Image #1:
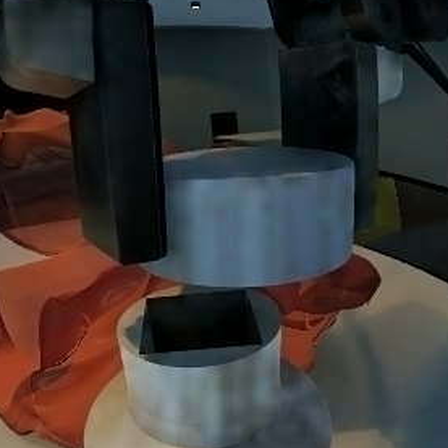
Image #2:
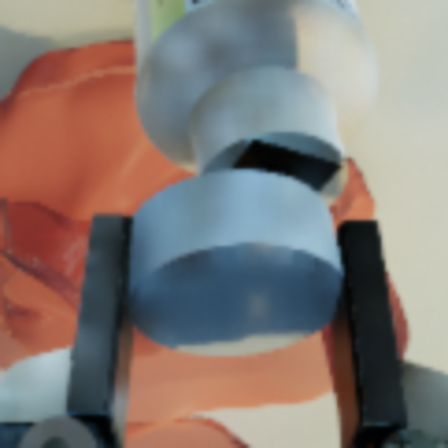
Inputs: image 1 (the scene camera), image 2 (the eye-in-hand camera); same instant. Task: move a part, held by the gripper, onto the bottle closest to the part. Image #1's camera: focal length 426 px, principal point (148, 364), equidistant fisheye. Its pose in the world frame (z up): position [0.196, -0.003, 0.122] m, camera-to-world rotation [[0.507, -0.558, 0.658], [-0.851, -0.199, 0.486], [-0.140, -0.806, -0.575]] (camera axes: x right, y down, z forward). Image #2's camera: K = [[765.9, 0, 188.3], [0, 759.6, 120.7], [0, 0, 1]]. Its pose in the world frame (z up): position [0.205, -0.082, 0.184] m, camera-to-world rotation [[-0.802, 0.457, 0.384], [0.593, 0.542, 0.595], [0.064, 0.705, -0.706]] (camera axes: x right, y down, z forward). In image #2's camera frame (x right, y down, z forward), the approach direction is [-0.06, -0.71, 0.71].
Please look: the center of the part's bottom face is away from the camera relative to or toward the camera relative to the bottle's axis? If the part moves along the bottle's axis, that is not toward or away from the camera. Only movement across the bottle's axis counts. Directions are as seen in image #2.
toward
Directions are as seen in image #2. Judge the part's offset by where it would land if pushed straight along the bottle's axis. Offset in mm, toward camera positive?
2 mm
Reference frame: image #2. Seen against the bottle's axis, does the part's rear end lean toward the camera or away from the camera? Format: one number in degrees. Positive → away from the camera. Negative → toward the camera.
+1
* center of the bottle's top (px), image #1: (198, 318)
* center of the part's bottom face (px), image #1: (243, 242)
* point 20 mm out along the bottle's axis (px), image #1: (187, 215)
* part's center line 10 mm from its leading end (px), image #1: (239, 189)
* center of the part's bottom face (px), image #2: (229, 235)
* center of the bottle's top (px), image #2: (273, 183)
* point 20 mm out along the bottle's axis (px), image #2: (288, 264)
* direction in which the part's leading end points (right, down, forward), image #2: [-0.06, -0.72, 0.69]
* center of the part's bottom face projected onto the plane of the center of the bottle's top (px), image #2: (223, 184)
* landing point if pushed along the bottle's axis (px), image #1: (245, 304)
